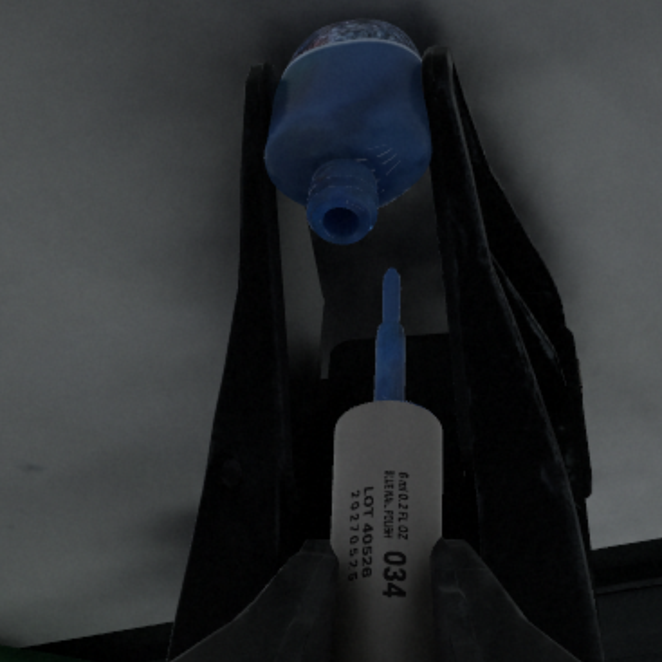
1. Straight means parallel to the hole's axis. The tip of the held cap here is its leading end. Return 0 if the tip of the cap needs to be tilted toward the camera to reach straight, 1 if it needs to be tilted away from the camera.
1
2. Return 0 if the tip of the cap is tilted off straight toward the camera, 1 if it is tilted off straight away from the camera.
0
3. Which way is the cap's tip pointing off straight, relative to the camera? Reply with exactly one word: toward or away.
toward
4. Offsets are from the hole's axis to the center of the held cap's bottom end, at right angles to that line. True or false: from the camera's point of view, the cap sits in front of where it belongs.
False
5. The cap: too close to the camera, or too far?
Too far
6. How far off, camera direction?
5.5 mm too far from the camera.
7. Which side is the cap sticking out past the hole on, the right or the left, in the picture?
right
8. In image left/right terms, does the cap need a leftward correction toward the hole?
Yes
